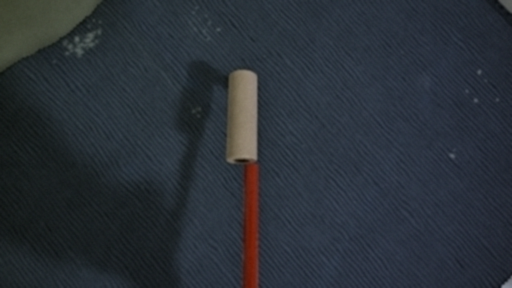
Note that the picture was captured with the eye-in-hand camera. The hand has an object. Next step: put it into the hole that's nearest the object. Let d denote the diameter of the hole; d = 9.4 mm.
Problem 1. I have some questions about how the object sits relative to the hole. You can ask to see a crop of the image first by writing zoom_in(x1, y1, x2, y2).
zoom_in(200, 130, 300, 230)
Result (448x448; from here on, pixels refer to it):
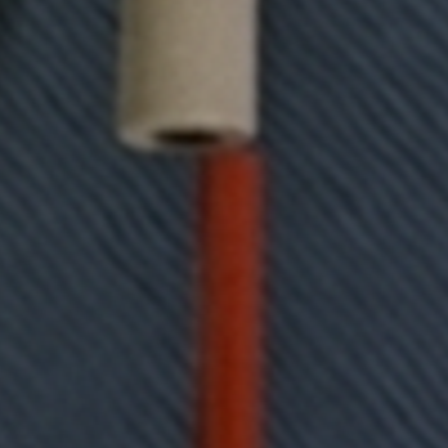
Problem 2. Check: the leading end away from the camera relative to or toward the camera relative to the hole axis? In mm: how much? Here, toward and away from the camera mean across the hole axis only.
Hard to tell from this view: somewhere between 10.0 mm toward and 1.0 mm away. A closer look or another angle would help.
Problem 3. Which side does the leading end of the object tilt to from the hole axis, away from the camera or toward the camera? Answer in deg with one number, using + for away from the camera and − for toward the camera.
-1
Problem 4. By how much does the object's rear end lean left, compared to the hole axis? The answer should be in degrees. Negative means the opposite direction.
0
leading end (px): (228, 157)
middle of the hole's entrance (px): (185, 137)
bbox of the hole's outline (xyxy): [147, 128, 224, 145]
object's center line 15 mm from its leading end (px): (227, 283)
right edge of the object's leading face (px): (259, 157)
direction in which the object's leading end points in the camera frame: [0.00, -0.96, 0.27]
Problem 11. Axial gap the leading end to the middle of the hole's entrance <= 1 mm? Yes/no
no
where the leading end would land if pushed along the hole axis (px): (229, 136)
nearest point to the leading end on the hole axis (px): (185, 158)
